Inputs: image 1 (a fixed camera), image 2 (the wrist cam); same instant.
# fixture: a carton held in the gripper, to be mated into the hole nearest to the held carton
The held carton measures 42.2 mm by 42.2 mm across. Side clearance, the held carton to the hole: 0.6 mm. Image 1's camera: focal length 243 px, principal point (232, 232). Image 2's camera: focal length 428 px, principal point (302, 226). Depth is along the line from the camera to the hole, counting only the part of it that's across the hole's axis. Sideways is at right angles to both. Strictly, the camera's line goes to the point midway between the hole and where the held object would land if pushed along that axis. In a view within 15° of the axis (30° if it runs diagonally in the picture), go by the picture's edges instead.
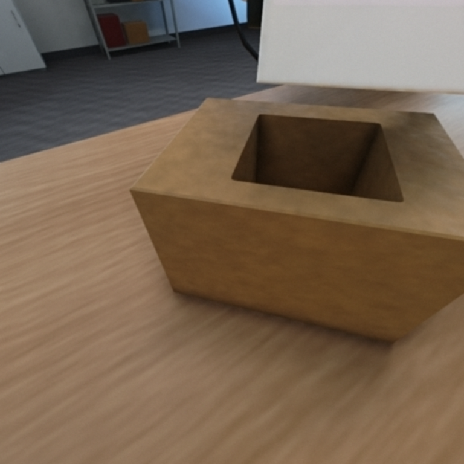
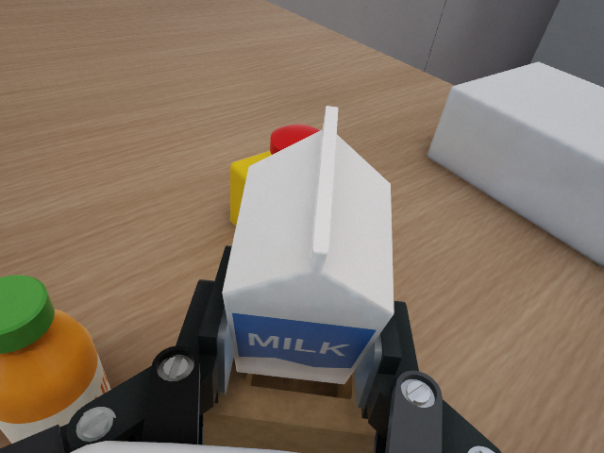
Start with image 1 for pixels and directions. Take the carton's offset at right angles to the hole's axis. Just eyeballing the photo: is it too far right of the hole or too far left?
It's too far right.
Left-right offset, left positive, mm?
-4.2 mm
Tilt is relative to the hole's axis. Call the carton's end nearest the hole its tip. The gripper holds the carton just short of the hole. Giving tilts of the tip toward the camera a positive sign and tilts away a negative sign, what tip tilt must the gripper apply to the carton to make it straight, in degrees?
-16°
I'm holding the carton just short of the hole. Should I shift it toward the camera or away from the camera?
I should shift it toward the camera.
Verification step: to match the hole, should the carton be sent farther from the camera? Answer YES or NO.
NO
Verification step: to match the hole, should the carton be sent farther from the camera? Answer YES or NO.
NO
